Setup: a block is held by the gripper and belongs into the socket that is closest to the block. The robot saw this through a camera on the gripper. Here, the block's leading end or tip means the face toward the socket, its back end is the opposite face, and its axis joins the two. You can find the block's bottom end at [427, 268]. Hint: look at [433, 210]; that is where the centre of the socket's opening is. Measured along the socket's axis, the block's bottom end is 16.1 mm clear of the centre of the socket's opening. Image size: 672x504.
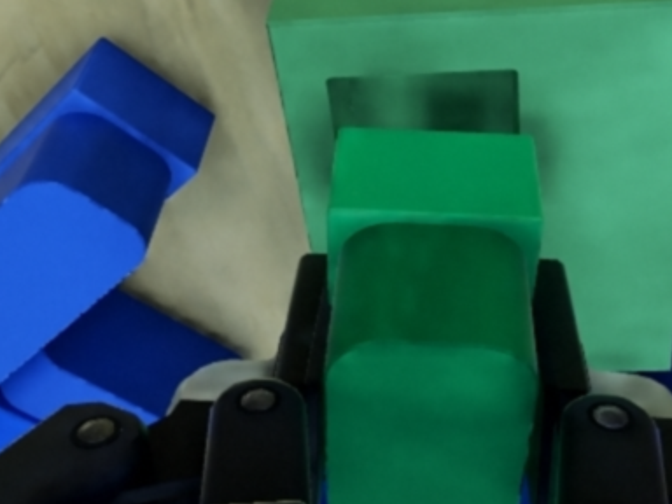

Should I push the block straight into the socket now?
Not yet. Twist the block 6 degrees anticlockwise, as seen from its back end. Move the block 1.0 mm to the right and 1.7 mm away from the viewer. Then guide it straight in.

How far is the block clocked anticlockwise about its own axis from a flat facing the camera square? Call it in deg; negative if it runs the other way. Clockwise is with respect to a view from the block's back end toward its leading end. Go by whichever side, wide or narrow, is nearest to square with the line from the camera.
-2

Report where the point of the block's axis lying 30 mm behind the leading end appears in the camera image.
[425, 421]

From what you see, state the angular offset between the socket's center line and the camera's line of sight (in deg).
44 degrees

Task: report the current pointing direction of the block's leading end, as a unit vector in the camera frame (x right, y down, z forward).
[0.03, -0.54, 0.84]

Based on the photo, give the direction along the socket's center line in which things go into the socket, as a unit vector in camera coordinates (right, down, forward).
[0.04, -0.54, 0.84]

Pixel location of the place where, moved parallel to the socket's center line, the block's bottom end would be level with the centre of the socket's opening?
[428, 204]
